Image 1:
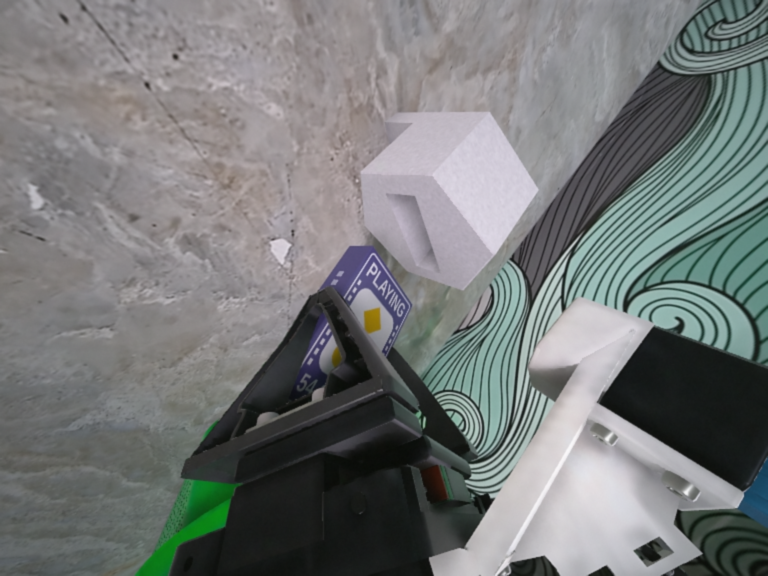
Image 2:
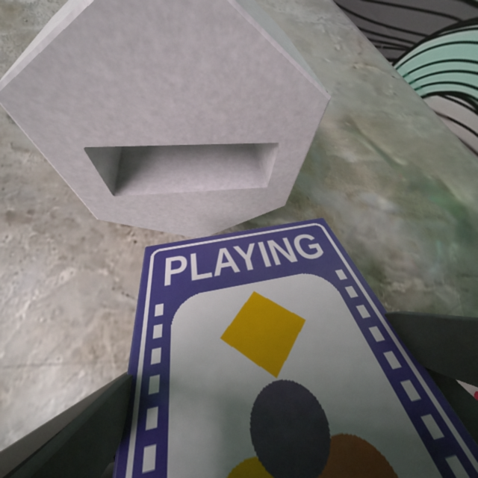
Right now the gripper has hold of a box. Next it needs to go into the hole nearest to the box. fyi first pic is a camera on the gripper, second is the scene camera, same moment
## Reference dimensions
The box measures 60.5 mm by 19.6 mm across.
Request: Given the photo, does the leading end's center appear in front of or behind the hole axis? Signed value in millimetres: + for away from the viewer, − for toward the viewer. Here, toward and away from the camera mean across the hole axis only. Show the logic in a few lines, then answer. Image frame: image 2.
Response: Image 2: leading end at (238, 248), hole at (191, 171)
Image 1: leading end at (383, 277), hole at (415, 237)
Let g be the gap along the axis, d the offset away from image 2's camera, and s the offset to the right in image 2
s ≈ 13.2 mm
In image 2 it looks 27.2 mm out along the axis: 0.66 g + 0.74 d - 0.09 s = 27.2
In image 1 it looks 0.9 mm across the axis (right is positive): -0.66 d + 0.75 s = 0.9
Solving: g = 27.7 mm, d = 13.6 mm
=> +13.6

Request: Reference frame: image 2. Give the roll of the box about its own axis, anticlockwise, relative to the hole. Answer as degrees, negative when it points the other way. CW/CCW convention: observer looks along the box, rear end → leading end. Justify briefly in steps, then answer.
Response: Across its leading end, its midline runs from (154, 263) to (316, 235)
Matched to the hole, that would run from (152, 258) to (314, 240)
So it's rolled about 5° anticlockwise
=> +5

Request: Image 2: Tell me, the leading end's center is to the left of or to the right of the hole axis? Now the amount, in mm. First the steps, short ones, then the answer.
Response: Leading end at (238, 248), hole at (191, 171)
Gap along the axis ≈ 27.5 mm
Pushed straight in, it lands at (228, 192)
Its miss has a component of 33.2 px to the right
Scale that way ≈ 2.51 px/mm
Offset = 33.2 / 2.51 = 13.2 mm
=> right, 13.2 mm

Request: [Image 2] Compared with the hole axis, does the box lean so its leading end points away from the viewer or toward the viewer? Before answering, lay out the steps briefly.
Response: If it were straight, the box would be seen about 63° from end-on
It's seen about 52° from end-on
Its rear end leans 63 - 52 = 11° toward the viewer, so its leading end points away from the viewer
=> away
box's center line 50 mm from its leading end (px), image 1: (345, 343)
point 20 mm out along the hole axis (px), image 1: (397, 259)
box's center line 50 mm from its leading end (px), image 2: (283, 431)
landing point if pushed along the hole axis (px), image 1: (407, 249)

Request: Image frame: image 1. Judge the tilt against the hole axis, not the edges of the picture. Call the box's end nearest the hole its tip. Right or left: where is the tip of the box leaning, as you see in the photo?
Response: left

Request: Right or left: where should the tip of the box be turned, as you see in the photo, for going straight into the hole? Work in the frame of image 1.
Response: right
